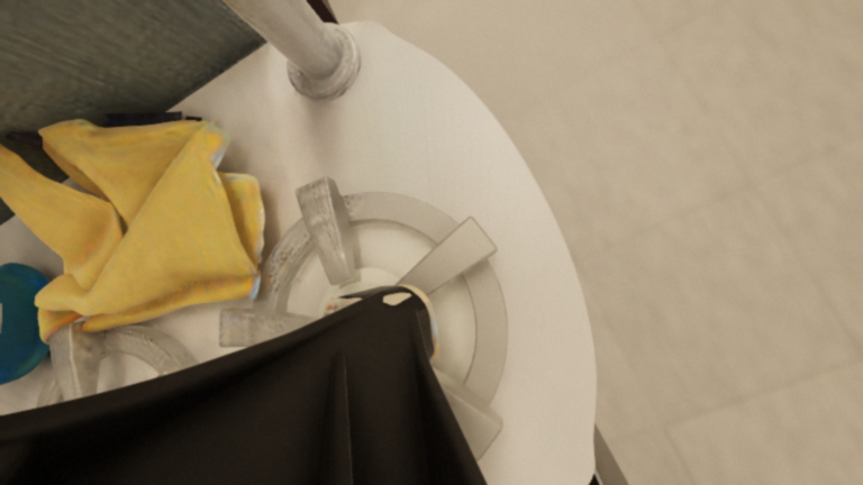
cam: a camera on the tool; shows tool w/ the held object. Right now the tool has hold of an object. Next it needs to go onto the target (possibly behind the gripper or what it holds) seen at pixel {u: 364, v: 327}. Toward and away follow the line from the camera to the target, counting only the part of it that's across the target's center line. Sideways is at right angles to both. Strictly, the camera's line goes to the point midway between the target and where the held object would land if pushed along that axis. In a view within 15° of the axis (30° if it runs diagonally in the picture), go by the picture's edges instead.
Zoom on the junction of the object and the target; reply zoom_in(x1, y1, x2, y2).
zoom_in(190, 65, 610, 485)
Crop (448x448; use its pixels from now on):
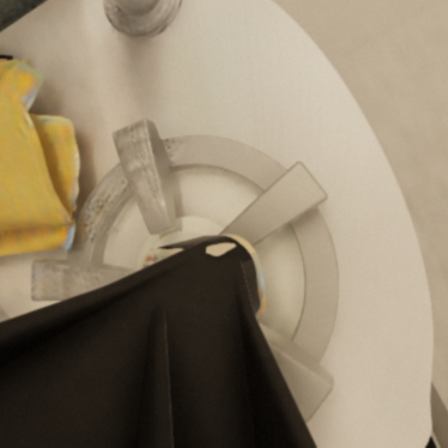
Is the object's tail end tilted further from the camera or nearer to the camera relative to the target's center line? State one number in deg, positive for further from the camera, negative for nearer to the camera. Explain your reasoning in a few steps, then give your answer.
If it were straight, the object would be seen about 19° from end-on
It's seen about 47° from end-on
Its tail end leans 47 - 19 = 28° further from the camera, so its leading end points nearer to the camera
Final answer: 28
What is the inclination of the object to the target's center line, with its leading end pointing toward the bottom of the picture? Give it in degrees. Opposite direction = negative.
0
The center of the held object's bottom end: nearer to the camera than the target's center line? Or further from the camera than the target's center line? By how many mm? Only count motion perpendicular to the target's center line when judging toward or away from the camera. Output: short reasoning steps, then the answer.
Leading end at (233, 276), target at (185, 280)
Gap along the axis ≈ 25.2 mm
Pushed straight on, it lands at (250, 265)
Its miss has a component of 65.4 px nearer to the camera
Scale that way ≈ 2.24 px/mm
Offset = 65.4 / 2.24 = 29.2 mm
Final answer: Nearer, 29.2 mm
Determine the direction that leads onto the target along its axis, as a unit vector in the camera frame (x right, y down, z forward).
[0.22, 0.06, 0.97]
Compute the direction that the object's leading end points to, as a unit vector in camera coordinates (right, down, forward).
[0.60, -0.16, 0.78]
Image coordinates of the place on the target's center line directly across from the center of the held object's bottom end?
(156, 293)
